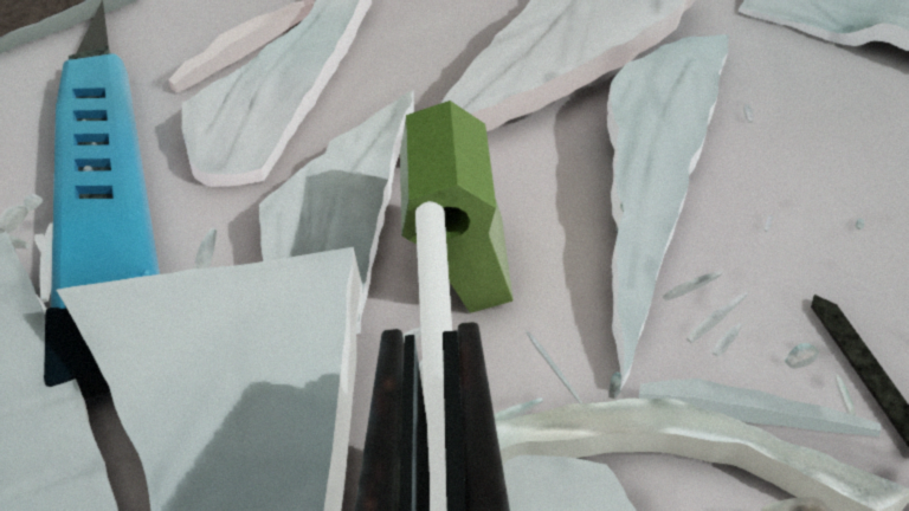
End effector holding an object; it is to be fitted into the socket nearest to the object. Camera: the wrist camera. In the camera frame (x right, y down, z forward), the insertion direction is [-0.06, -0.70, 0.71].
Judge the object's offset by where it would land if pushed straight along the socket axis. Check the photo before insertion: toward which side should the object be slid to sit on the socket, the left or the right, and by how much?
The right, 4 mm
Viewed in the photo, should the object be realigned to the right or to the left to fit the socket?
Right
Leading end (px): [429, 206]
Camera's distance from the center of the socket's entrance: 23.2 cm
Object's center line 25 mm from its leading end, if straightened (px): [433, 279]
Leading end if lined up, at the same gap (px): [448, 224]
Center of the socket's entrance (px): [448, 222]
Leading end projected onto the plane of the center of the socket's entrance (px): [429, 204]
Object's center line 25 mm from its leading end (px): [434, 294]
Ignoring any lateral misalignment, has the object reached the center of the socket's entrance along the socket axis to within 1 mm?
Yes
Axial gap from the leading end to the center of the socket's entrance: 1 mm
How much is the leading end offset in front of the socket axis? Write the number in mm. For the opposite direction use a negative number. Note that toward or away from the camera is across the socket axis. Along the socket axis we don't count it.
+6
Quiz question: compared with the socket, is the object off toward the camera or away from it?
Toward it
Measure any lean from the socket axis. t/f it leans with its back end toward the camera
false
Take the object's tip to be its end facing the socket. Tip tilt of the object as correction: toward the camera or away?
As correction, the tip should be tilted 13° away from the camera.
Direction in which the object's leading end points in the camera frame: [-0.06, -0.84, 0.53]
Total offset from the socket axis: 8 mm
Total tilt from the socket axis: 13°
